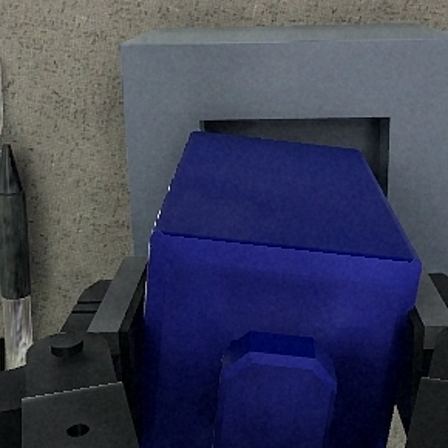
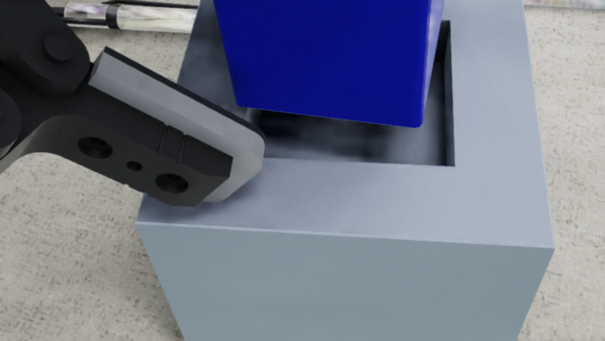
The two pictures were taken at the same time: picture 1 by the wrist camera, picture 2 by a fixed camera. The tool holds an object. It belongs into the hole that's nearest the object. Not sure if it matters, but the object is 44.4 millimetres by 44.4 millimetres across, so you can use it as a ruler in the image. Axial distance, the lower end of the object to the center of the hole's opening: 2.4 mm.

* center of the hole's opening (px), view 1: x=294, y=209
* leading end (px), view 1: x=266, y=220
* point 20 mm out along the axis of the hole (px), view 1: x=299, y=232
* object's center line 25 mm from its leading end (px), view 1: x=267, y=255
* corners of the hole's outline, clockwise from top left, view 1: x=198, y=119, x=390, y=115, x=384, y=294, x=205, y=297
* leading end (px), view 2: x=344, y=54
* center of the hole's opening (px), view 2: x=351, y=83
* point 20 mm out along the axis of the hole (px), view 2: x=351, y=21
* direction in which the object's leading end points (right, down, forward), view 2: [0.08, 0.61, 0.79]
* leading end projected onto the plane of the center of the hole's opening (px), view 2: x=344, y=61
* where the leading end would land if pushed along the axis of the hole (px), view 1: x=265, y=218
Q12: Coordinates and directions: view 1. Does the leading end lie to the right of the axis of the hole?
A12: no
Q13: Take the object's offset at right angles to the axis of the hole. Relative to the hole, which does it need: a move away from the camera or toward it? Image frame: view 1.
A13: toward
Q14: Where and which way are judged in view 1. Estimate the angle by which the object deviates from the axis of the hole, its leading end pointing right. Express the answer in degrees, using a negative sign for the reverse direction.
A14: 0
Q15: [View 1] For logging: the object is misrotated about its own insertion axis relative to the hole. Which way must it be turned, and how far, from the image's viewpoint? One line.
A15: counterclockwise 8 degrees
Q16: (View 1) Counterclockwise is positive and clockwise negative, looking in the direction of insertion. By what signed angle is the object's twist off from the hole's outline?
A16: -8°
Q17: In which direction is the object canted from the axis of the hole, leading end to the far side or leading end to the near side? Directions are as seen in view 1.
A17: near side
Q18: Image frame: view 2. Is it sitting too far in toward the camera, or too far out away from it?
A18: Too far out away from it
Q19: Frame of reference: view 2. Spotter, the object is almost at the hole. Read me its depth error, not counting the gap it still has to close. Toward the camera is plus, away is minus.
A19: -7.9 mm
